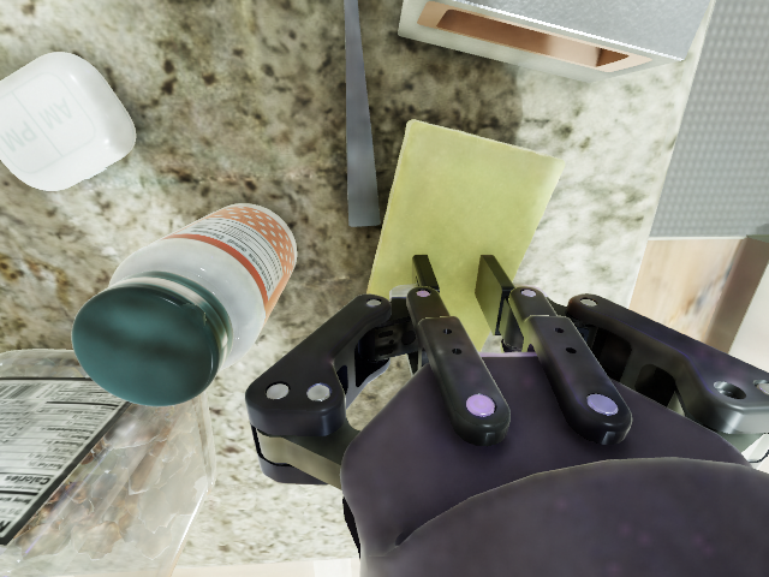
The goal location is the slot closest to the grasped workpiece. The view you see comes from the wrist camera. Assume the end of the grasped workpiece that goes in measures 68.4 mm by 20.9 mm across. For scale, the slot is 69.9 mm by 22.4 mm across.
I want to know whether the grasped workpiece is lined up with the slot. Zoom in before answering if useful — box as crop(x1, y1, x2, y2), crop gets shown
crop(290, 0, 710, 420)
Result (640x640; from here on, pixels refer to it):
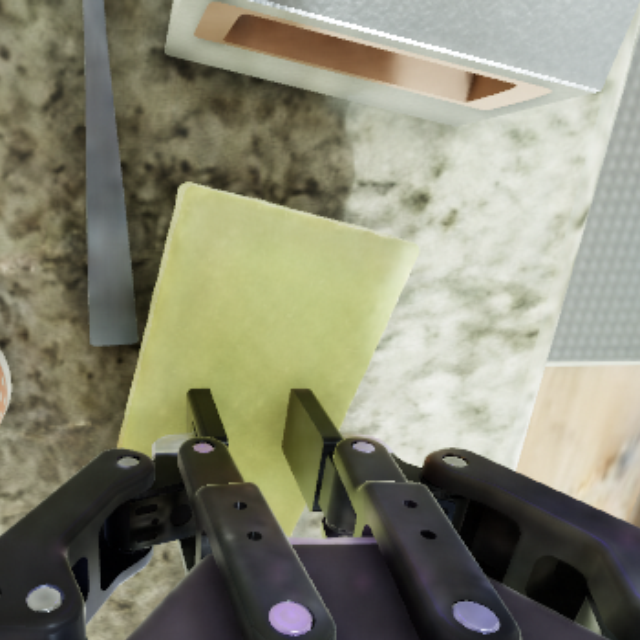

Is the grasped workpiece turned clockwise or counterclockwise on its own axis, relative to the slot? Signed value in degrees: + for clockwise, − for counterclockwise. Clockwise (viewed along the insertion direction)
-1

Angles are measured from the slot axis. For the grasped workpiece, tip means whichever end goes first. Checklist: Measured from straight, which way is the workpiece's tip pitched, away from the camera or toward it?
The tip is pitched 5° toward the camera.

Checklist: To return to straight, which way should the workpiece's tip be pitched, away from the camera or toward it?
The tip should be pitched 5° away from the camera.

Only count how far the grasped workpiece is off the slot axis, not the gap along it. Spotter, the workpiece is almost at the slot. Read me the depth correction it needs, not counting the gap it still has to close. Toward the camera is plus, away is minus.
+4.6 mm

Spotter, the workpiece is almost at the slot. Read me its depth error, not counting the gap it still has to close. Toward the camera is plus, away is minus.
-4.6 mm

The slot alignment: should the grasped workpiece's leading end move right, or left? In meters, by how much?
0.0059 m right

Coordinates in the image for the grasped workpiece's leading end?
(300, 211)

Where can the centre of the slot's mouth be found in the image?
(365, 62)

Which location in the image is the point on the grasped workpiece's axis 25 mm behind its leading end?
(270, 297)

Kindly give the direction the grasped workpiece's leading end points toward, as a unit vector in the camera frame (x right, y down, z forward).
[0.23, -0.86, -0.46]

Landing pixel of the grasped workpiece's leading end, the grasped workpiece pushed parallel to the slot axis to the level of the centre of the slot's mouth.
(340, 64)

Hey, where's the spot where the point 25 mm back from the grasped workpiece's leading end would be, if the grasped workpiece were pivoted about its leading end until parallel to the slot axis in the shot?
(275, 300)
